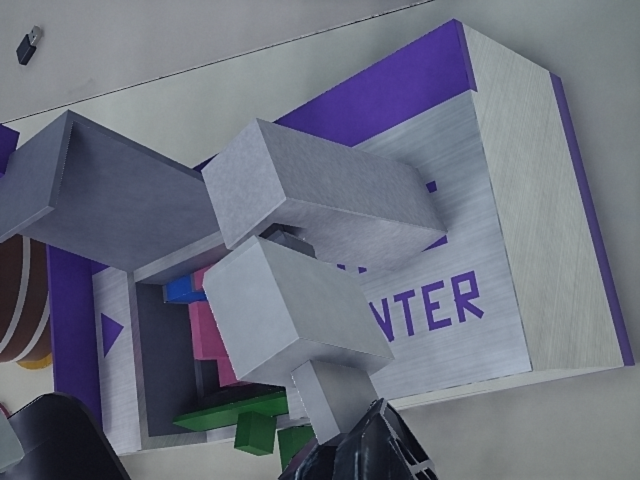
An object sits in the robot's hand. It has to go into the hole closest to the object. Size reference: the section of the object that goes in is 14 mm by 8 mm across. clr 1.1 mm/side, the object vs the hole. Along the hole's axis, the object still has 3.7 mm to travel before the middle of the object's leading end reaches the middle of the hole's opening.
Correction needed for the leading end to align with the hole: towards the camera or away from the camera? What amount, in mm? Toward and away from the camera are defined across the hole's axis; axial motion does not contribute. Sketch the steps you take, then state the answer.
Leading end at [283, 239], hole at [282, 236]
Gap along the axis ≈ 3.7 mm
Pushed straight in, it lands at [279, 227]
Its miss has a component of 9.3 px towards the camera
Scale that way ≈ 1.64 px/mm
Offset = 9.3 / 1.64 = 5.7 mm
Answer: away, 5.7 mm
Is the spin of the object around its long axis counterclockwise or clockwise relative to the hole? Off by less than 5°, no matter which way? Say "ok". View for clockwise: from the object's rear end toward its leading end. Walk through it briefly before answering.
Across its leading end, its midline runs from [274, 245] to [292, 232]
Matched to the hole, that would run from [276, 246] to [290, 231]
So it's rolled about 11° clockwise
Answer: clockwise
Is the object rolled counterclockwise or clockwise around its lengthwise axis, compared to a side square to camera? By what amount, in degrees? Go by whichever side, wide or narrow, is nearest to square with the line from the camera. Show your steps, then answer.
Across its leading end, its midline runs from [274, 245] to [292, 232]
Square to the camera, that would run from [272, 243] to [294, 234]
So it's rolled about 25° counterclockwise
Answer: counterclockwise, 25°
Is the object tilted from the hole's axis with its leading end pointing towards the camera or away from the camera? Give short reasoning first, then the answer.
Leading end at [283, 239]
50 mm back along its center line: [357, 406]
If it were straight, that would be at [347, 413]
The difference has a component of 2.8 px towards the camera
At about 0.92 px/mm, that's 2.8 / 0.92 = 3.0 mm
Its rear end leans asin(3.0 / 50) = 3° that way, so its leading end points away from the camera
Answer: away
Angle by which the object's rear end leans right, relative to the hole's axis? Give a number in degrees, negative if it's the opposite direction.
+3
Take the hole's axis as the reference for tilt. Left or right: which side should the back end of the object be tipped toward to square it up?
Left
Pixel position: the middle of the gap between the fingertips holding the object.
[364, 413]
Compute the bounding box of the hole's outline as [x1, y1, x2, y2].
[250, 222, 314, 248]
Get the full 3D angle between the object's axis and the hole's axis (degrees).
5°
